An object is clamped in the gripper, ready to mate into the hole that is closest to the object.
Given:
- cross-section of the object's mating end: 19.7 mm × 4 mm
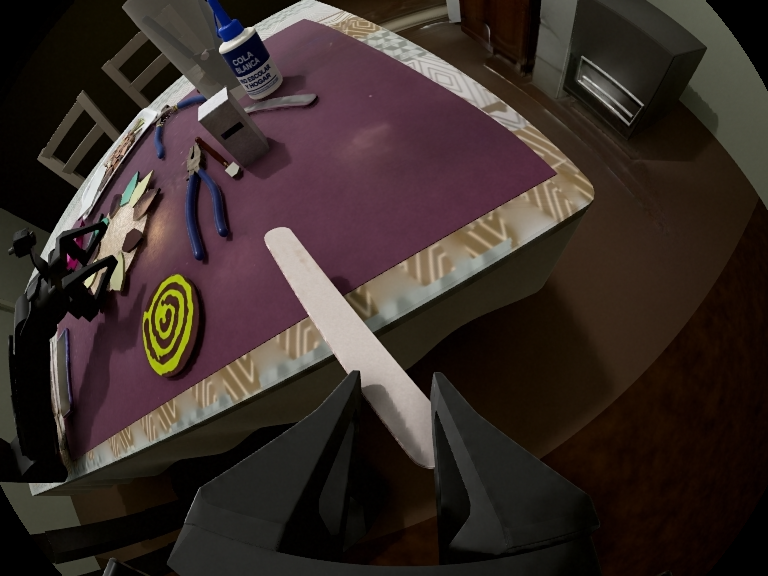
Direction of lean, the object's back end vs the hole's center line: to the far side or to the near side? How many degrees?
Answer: 20 degrees to the near side

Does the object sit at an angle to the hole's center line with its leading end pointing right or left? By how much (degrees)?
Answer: 7 degrees left

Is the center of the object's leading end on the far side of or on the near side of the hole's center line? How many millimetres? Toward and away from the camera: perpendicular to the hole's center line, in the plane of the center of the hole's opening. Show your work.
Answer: Leading end at [274, 230], hole at [232, 130]
Gap along the axis ≈ 156.3 mm
Pushed straight in, it lands at [244, 123]
Its miss has a component of 4.2 px to the near side
Scale that way ≈ 0.78 px/mm
Offset = 4.2 / 0.78 = 5.4 mm
So: 5.4 mm to the near side

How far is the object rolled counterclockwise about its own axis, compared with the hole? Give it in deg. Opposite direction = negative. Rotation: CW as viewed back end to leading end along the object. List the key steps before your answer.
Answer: Across its leading end, its midline runs from [267, 233] to [281, 228]
Matched to the hole, that would run from [268, 236] to [280, 225]
So it's rolled about 27° clockwise
So: -27
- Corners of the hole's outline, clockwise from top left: [221, 135], [239, 121], [243, 126], [225, 139]
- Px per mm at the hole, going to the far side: 0.8
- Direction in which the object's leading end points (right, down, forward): [-0.56, -0.58, 0.59]
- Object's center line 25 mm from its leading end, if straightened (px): [283, 258]
